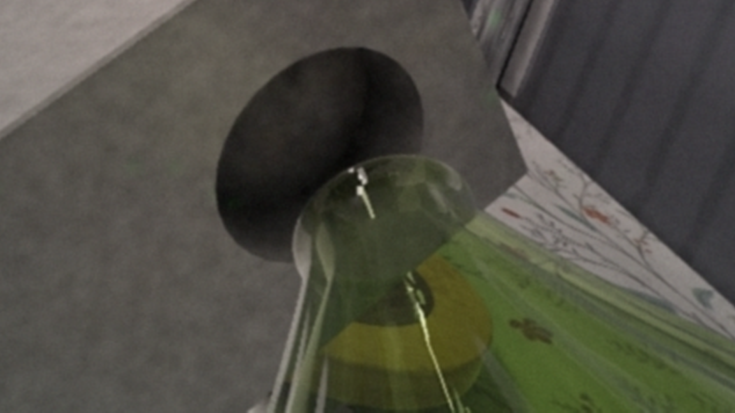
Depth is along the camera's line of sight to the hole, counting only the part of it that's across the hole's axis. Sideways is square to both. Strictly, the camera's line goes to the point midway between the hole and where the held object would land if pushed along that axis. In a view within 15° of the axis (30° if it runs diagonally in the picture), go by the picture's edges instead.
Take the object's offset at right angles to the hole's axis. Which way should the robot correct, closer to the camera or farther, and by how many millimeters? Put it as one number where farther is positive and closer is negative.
-6.7 mm
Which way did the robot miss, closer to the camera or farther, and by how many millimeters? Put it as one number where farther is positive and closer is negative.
+6.7 mm
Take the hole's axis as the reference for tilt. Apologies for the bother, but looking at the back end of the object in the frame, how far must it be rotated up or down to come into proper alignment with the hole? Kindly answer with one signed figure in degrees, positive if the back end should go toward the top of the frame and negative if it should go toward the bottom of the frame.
+17°
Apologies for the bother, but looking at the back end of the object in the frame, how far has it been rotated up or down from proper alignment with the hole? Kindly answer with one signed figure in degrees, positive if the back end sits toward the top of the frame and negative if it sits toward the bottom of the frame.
-17°
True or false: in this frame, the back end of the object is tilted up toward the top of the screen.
False
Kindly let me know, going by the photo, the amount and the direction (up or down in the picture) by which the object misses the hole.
Down, 1.7 mm
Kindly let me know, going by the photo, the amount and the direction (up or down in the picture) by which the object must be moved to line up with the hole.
Up, 1.7 mm
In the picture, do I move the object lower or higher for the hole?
Move it higher in the picture.
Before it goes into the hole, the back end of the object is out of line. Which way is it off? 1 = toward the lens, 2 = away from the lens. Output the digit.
1
